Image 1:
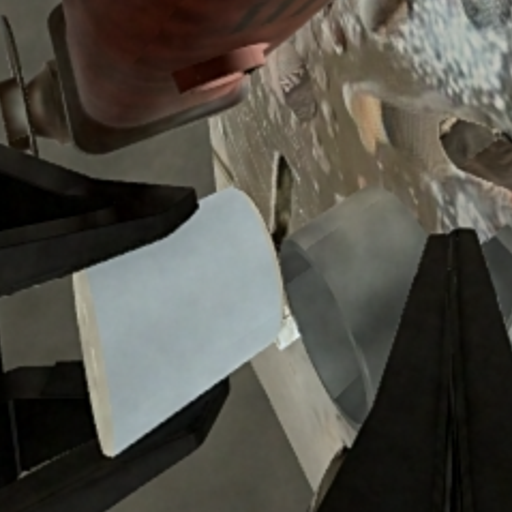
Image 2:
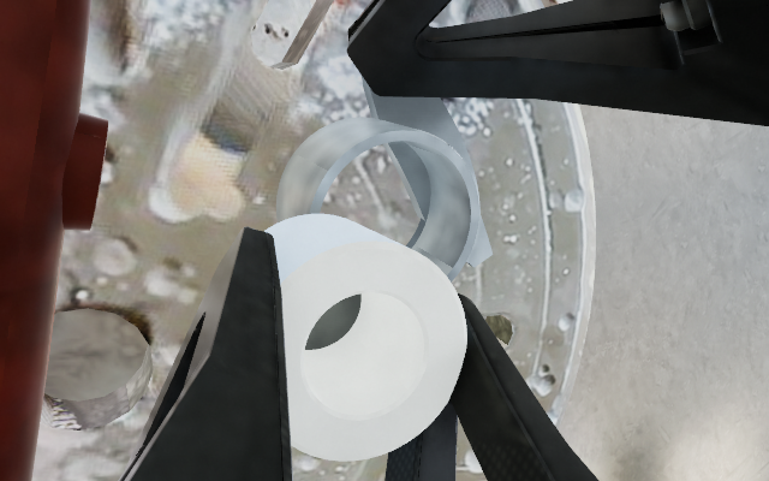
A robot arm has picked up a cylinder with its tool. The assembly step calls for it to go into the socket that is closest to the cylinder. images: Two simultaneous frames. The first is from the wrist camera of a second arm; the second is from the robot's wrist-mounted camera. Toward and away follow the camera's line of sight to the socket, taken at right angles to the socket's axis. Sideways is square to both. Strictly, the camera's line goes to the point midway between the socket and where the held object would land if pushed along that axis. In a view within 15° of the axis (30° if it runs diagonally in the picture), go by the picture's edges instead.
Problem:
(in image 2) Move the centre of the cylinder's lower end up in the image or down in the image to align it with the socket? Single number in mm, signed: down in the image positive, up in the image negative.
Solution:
-11.7
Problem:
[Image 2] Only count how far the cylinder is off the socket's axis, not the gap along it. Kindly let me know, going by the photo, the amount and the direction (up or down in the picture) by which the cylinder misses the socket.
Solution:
Down, 11.7 mm
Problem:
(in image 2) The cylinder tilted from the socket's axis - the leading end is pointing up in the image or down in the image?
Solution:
Down
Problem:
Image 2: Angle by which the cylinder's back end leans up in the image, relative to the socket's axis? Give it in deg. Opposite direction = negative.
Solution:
+5.9
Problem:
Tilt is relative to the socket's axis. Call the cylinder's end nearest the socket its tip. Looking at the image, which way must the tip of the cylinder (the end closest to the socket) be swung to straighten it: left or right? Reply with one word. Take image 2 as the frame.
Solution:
left
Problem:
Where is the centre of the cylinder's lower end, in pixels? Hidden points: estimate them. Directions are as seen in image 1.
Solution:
(254, 257)
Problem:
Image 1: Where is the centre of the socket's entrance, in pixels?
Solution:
(320, 331)
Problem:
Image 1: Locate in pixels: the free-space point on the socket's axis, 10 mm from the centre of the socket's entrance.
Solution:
(275, 368)
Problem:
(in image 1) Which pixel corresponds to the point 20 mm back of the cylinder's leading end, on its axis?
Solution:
(159, 311)
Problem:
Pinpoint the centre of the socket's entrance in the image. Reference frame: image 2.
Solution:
(398, 225)
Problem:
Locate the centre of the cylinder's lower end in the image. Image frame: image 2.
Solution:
(312, 300)
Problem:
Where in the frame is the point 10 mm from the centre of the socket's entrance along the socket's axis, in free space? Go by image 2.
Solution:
(419, 238)
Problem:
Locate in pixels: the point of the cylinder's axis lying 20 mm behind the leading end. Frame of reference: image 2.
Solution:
(343, 331)
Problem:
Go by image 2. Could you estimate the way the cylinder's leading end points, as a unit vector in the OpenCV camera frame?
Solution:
[-0.35, -0.17, 0.92]
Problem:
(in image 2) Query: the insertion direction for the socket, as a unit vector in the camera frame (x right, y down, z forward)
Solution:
[-0.40, -0.27, 0.87]
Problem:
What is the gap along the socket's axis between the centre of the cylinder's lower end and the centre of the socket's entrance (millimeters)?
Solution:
4.6
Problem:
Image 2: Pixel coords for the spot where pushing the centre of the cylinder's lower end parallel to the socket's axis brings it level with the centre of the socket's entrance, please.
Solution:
(305, 292)
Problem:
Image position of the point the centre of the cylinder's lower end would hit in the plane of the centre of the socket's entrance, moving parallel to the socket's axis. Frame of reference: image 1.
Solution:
(272, 245)
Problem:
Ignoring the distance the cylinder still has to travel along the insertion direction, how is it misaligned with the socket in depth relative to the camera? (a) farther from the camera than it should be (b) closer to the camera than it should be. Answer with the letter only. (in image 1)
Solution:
a
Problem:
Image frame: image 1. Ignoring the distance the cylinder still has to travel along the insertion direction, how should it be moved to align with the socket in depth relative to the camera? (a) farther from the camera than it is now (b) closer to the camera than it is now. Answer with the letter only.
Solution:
b
